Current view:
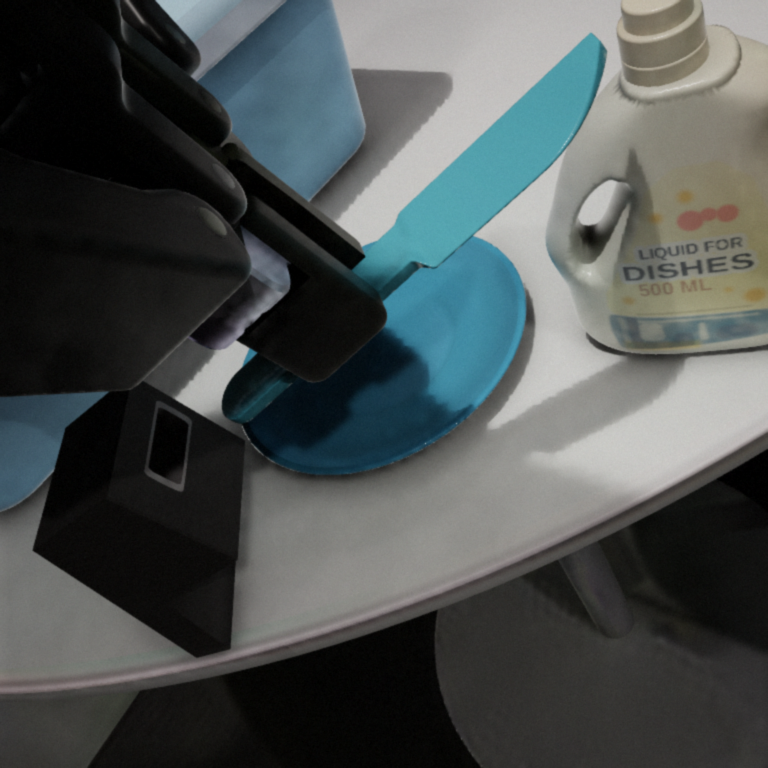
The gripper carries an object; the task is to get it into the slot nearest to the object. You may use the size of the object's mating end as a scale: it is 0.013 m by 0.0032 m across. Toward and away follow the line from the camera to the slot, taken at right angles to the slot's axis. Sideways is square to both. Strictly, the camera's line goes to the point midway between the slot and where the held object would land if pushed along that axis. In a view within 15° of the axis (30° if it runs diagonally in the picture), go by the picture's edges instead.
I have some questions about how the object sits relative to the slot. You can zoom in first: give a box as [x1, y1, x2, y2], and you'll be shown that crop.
[120, 340, 320, 540]
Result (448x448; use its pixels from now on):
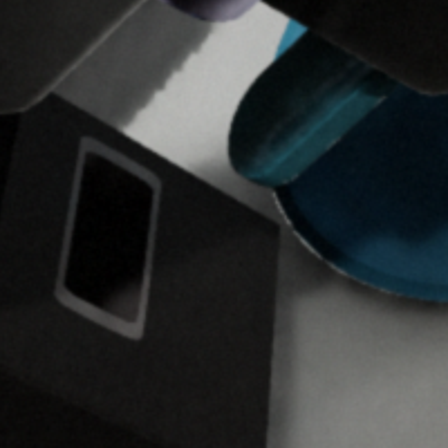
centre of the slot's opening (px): x=111, y=235
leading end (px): x=238, y=161
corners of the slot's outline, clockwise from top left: x=86, y=147, x=155, y=186, x=136, y=327, x=62, y=290
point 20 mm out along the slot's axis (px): x=240, y=140

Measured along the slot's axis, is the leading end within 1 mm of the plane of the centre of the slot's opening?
no
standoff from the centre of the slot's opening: 18.9 mm
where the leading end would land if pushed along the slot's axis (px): x=115, y=250
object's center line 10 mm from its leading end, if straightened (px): x=307, y=111

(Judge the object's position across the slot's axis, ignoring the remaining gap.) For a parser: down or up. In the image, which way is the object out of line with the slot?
down

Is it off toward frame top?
No

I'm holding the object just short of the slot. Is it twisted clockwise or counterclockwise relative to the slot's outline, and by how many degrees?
Counterclockwise, 5 degrees.

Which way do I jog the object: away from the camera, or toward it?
away

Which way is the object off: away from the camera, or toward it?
toward

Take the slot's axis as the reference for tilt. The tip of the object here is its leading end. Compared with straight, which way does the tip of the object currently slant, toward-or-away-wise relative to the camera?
Toward the camera

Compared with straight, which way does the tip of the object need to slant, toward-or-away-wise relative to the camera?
Away from the camera

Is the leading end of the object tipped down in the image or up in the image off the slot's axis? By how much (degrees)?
down, 6 degrees

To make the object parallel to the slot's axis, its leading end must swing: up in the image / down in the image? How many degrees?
up, 6 degrees
